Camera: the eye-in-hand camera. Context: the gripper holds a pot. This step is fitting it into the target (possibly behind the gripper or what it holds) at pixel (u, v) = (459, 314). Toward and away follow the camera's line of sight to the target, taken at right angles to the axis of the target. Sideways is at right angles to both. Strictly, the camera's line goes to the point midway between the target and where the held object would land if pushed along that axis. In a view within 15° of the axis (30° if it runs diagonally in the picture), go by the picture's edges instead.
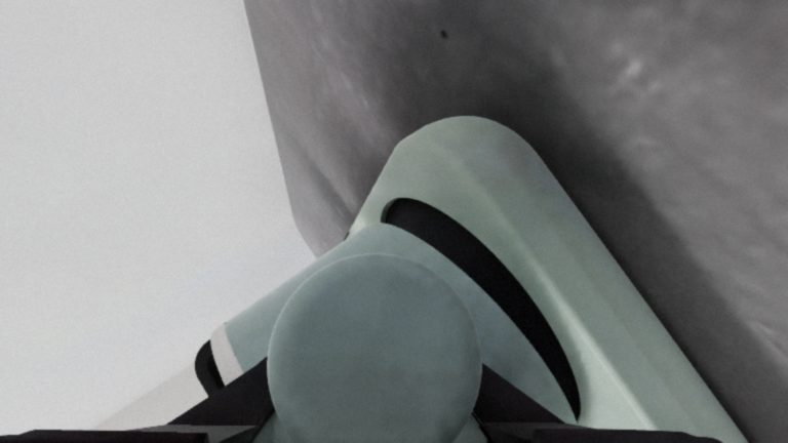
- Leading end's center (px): [450, 337]
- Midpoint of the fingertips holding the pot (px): [371, 328]
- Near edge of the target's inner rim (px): [509, 271]
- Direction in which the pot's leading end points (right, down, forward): [0.75, -0.56, 0.36]
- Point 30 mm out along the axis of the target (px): [420, 345]
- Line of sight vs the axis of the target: 70°
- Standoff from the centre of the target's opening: 16.0 mm
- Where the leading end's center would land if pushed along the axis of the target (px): [471, 320]
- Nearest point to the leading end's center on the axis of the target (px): [438, 330]
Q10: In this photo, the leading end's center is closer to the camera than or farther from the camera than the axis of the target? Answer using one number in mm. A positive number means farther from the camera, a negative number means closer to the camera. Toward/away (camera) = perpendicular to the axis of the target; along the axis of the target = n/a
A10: -10.0
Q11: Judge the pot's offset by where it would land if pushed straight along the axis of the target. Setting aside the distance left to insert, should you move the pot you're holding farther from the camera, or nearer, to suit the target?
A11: Farther
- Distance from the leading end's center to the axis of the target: 11.9 mm
